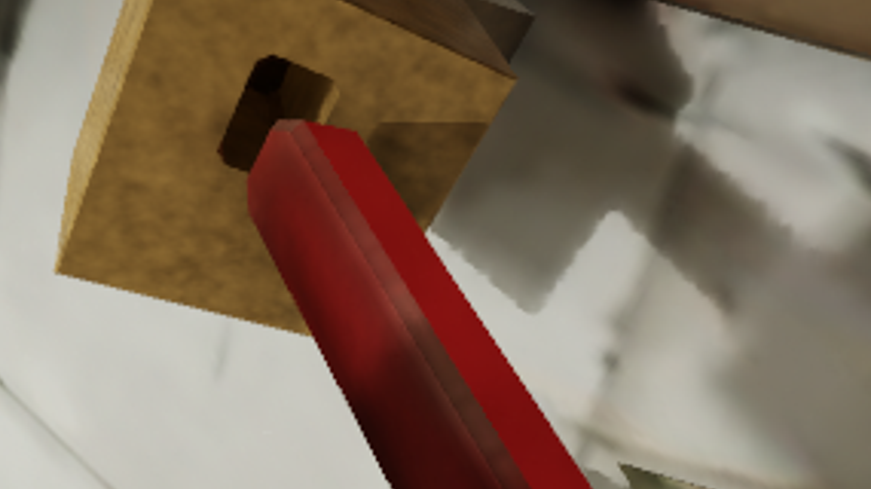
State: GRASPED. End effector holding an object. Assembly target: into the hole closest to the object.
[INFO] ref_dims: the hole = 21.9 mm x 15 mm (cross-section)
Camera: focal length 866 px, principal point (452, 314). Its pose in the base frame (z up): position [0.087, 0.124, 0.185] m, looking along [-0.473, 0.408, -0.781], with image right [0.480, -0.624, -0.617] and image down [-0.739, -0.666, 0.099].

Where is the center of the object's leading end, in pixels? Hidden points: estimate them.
(290, 153)

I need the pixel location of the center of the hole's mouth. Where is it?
(278, 122)

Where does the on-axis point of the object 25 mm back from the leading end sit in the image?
(349, 255)

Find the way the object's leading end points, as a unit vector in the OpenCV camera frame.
[-0.46, -0.73, 0.51]

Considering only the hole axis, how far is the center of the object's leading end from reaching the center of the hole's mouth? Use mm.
5.8 mm

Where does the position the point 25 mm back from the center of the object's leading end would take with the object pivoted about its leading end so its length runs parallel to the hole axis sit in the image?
(308, 236)

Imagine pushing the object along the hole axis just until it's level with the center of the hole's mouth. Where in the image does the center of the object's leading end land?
(287, 136)

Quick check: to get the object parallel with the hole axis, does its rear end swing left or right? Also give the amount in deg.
left, 12.8 degrees

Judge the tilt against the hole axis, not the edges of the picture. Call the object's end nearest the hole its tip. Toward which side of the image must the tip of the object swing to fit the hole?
Right

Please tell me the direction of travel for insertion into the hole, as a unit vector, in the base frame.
[0.00, 0.87, -0.49]

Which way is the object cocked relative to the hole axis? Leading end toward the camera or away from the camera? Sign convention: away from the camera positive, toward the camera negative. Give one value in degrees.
-14.0

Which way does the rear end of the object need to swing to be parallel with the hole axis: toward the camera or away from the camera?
toward

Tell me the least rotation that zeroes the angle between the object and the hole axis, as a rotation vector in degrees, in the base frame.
[-18, 2, 4]

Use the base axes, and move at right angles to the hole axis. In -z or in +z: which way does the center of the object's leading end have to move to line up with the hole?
+z

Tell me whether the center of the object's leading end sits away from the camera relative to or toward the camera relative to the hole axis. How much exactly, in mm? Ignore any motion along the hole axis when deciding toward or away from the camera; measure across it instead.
away, 2.9 mm

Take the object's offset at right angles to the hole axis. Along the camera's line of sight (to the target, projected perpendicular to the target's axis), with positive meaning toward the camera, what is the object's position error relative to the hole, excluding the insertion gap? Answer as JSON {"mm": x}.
{"mm": -2.9}
